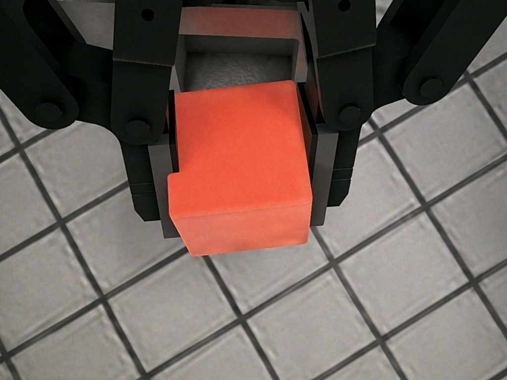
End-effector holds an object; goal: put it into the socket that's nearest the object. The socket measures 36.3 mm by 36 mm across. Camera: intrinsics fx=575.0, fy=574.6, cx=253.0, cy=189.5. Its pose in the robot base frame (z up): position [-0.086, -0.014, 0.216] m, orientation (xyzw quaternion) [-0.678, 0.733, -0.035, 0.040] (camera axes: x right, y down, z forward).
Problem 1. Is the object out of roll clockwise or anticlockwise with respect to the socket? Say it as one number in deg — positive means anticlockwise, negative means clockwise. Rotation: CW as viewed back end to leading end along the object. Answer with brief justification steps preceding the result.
Across its leading end, its midline runs from (174, 125) to (294, 111)
Matched to the socket, that would run from (174, 123) to (293, 113)
So it's rolled about 3° anticlockwise
Answer: 3
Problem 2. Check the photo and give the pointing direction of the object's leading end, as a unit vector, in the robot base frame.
[0.96, 0.03, -0.29]
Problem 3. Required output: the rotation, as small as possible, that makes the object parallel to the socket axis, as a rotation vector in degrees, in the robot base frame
[-2, -2, -8]
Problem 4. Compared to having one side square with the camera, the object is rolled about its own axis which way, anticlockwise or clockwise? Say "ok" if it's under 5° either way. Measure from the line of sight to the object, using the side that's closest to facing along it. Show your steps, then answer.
Across its leading end, its midline runs from (174, 125) to (294, 111)
Square to the camera, that would run from (174, 124) to (294, 112)
So it's rolled about 2° anticlockwise
Answer: ok
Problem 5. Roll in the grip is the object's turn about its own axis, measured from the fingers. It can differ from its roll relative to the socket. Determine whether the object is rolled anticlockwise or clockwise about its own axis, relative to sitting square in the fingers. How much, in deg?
Anticlockwise, 6°
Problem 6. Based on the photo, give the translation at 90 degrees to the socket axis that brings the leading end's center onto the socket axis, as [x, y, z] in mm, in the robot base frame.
[0.0, 0.6, -0.2]
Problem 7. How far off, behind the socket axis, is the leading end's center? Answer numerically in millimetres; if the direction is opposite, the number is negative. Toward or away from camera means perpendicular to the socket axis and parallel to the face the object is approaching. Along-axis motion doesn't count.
-0.3
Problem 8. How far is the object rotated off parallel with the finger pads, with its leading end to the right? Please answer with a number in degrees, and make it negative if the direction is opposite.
0
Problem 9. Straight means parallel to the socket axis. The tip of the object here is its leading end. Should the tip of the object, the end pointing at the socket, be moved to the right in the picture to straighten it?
Yes
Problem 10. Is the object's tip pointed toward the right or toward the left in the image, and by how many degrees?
Toward the left, 8°
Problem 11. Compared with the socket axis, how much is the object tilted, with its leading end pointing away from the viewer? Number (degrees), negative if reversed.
3
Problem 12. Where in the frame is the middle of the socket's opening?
(235, 72)
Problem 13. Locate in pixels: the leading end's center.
(234, 118)
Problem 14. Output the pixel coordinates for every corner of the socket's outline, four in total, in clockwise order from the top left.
(167, 33), (299, 38), (291, 103), (182, 99)
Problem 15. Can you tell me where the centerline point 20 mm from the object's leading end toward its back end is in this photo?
(240, 180)
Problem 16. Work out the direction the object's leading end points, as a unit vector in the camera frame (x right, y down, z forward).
[-0.10, -0.91, 0.39]
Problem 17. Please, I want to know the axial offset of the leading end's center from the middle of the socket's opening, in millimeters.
15.9 mm
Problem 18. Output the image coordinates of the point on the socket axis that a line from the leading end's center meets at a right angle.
(232, 118)
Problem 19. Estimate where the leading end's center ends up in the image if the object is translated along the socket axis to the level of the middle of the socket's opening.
(237, 71)
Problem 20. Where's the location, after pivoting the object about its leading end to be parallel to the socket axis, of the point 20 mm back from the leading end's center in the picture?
(230, 181)
